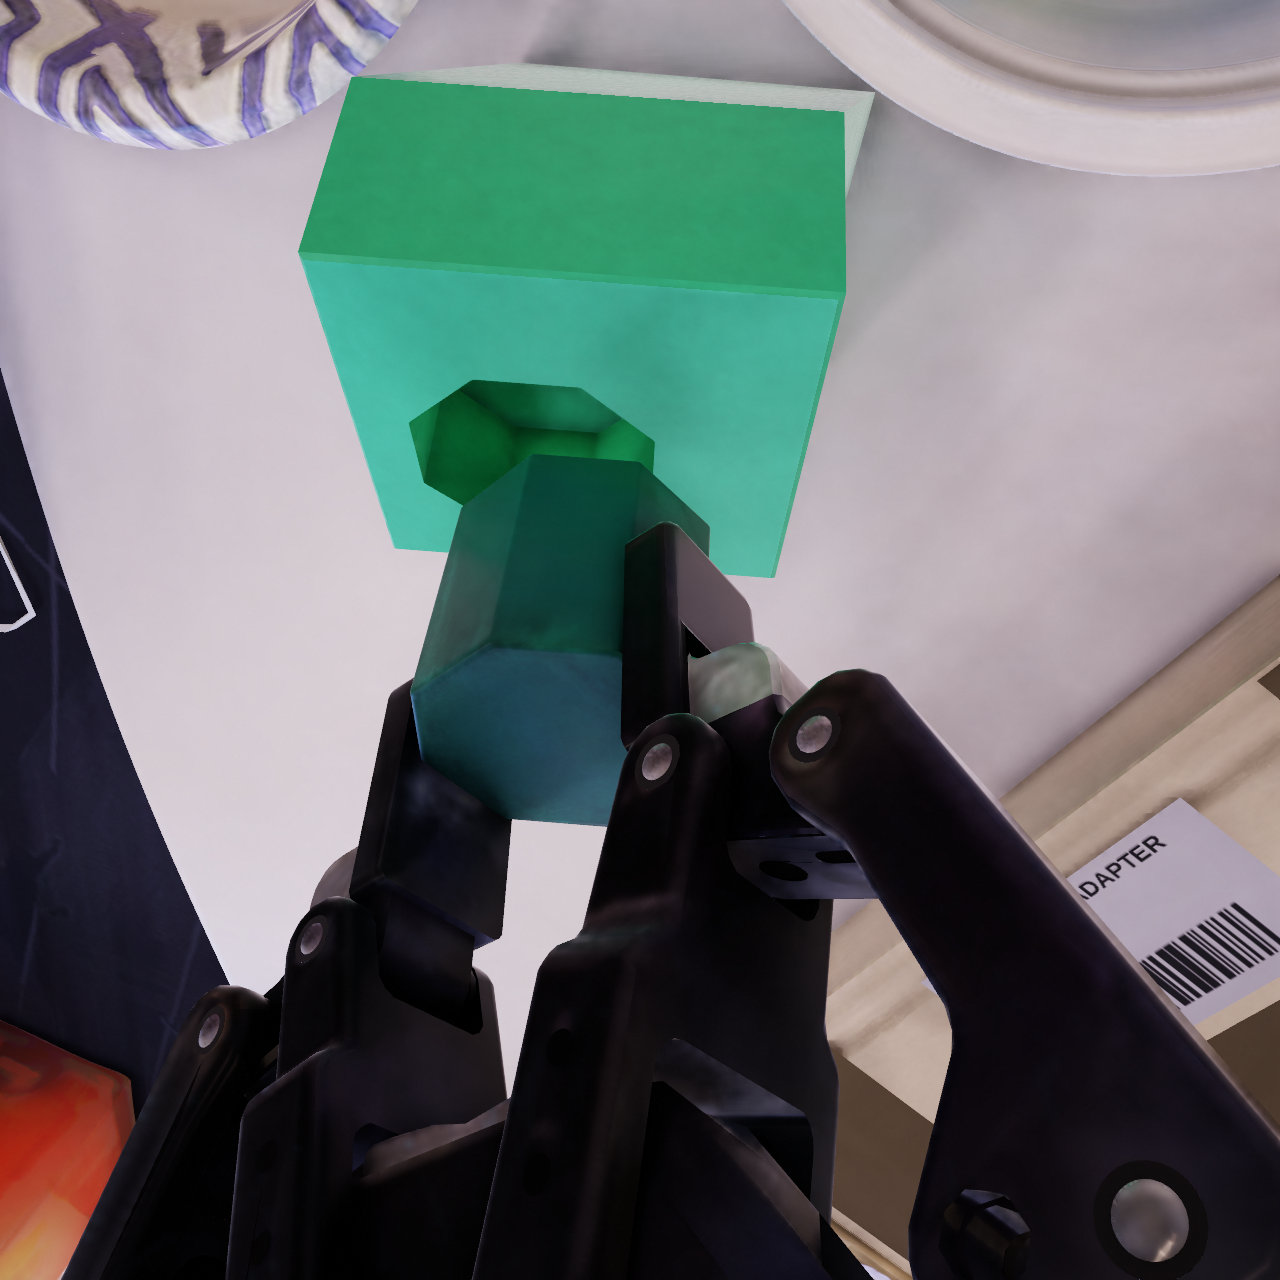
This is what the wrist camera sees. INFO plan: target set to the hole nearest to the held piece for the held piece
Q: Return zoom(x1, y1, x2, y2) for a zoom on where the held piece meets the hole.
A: zoom(280, 250, 960, 930)
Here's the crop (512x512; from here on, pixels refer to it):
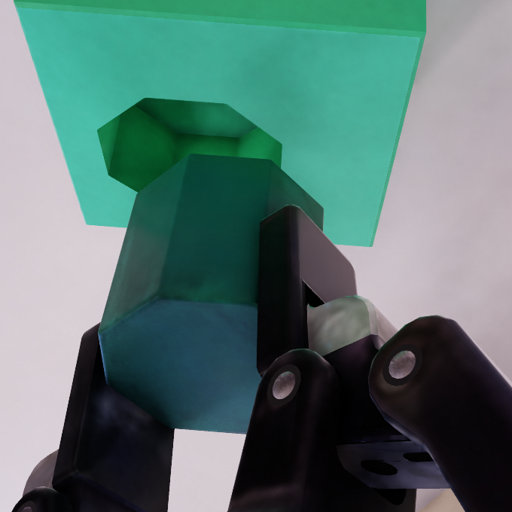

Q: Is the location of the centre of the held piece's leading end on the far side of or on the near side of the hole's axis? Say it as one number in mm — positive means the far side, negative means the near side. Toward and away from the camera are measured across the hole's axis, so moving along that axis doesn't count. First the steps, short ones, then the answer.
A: Leading end at (229, 228), hole at (191, 160)
Gap along the axis ≈ 18.9 mm
Pushed straight in, it lands at (238, 157)
Its miss has a component of 10.2 px to the near side
Scale that way ≈ 2.66 px/mm
Offset = 10.2 / 2.66 = 3.8 mm
So: -3.8

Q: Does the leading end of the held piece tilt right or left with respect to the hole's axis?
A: Right

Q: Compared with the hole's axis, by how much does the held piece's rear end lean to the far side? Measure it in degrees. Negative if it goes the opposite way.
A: -16
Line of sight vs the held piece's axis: 42°
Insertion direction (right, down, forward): [0.08, -0.88, 0.46]
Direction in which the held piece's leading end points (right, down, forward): [0.07, -0.72, 0.69]
